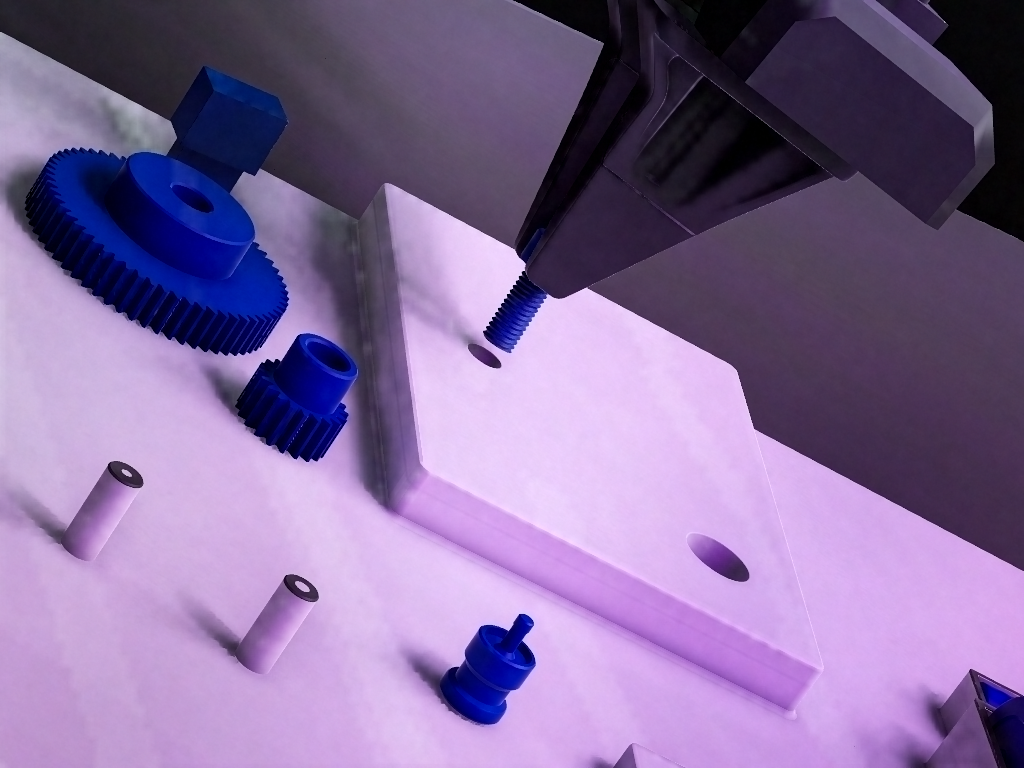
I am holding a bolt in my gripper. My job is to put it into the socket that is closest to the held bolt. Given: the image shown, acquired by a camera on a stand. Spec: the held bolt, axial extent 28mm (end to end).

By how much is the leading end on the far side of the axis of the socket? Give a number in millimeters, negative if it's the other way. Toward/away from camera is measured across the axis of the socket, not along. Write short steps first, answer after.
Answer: Leading end at [496, 343], socket at [484, 355]
Gap along the axis ≈ 4.0 mm
Pushed straight in, it lands at [487, 356]
Its miss has a component of 0.7 px further from the camera
Scale that way ≈ 1.5 px/mm
Offset = 0.7 / 1.5 = 0.5 mm
So: 0.5
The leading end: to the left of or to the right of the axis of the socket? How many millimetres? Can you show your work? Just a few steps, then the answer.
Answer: Leading end at [496, 343], socket at [484, 355]
Gap along the axis ≈ 4.0 mm
Pushed straight in, it lands at [487, 356]
Its miss has a component of 2.7 px to the right
Scale that way ≈ 4.31 px/mm
Offset = 2.7 / 4.31 = 0.6 mm
So: right, 0.6 mm
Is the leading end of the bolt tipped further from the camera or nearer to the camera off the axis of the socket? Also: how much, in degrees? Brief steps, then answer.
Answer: If it were straight, the bolt would be seen about 70° from end-on
It's seen about 77° from end-on
Its back end leans 77 - 70 = 7° further from the camera, so its leading end points nearer to the camera
So: nearer, 7°
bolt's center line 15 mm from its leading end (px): [531, 290]
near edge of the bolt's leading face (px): [494, 346]
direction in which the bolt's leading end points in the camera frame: [-0.54, 0.81, 0.22]
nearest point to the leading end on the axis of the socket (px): [493, 342]
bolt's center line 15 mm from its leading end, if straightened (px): [530, 292]
